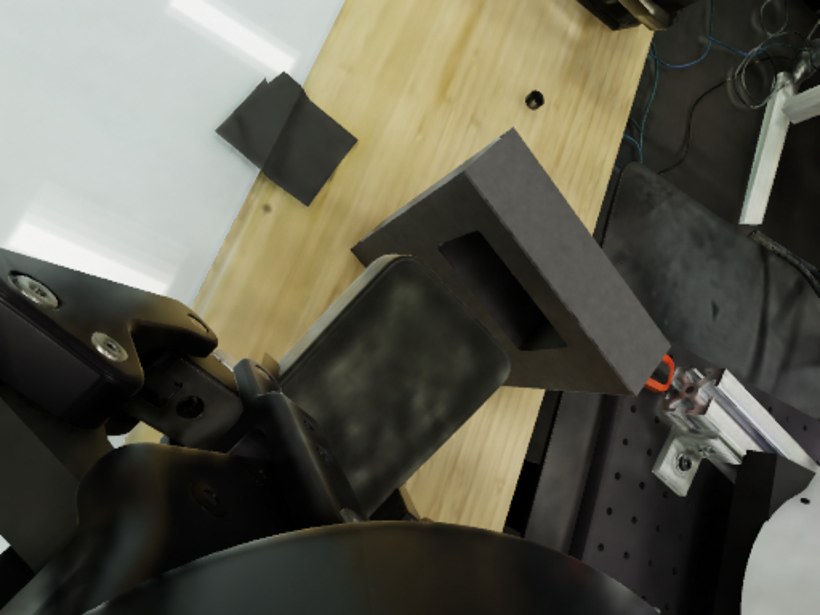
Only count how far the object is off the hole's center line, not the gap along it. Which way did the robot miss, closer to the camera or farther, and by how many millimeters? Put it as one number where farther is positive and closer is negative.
-18 mm

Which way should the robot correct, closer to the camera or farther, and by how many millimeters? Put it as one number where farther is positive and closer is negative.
+18 mm

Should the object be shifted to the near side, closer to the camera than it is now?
No

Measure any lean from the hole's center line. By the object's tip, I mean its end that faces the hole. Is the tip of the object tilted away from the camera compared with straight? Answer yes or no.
no

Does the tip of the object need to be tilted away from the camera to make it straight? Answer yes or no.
yes

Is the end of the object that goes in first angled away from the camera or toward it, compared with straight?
toward

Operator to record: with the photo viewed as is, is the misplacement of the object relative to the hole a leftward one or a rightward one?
Leftward

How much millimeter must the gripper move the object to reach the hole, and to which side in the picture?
10 mm to the right
